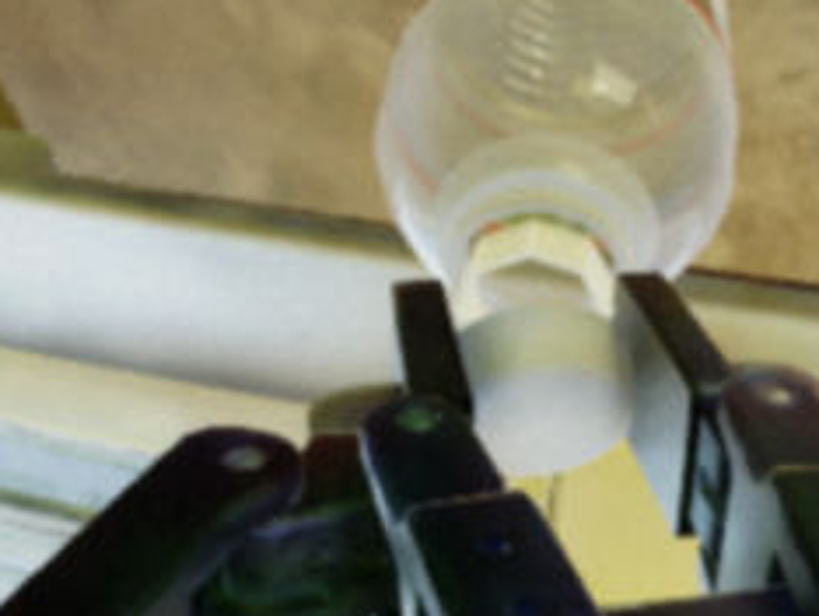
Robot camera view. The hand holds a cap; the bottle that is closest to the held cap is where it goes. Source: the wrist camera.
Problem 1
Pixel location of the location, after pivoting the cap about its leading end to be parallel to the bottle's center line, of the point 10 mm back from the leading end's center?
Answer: (523,414)
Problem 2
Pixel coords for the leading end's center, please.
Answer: (530,365)
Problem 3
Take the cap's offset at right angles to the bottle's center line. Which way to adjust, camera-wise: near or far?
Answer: Near.
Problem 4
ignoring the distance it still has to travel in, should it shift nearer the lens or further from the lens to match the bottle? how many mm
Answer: nearer the lens, 3.5 mm
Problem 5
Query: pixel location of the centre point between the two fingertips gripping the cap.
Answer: (525,339)
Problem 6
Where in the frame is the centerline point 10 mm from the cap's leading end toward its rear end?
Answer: (540,423)
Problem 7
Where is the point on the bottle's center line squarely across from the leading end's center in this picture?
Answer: (528,346)
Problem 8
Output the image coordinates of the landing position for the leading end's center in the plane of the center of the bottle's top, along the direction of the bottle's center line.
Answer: (535,332)
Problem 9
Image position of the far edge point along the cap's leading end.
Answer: (518,421)
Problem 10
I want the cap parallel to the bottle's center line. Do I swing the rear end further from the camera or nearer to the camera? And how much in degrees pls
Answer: 11 deg nearer
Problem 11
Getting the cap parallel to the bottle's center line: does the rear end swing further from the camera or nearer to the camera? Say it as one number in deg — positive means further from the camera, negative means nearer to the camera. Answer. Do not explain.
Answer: -11
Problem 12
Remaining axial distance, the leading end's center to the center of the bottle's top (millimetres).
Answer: 7.3 mm
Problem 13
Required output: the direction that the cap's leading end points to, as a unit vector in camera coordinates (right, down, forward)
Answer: [-0.09, -0.69, 0.72]
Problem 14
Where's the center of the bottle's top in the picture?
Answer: (533,313)
